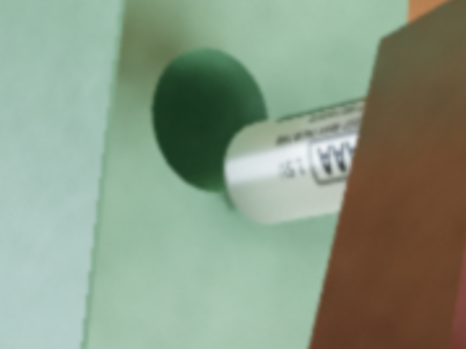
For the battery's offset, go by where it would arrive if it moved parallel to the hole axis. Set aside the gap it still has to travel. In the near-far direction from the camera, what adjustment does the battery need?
Move it nearer the camera.
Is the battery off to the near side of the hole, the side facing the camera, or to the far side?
far
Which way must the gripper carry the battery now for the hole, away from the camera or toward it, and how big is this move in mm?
Toward the camera, 3.7 mm.
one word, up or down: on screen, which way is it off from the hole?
down
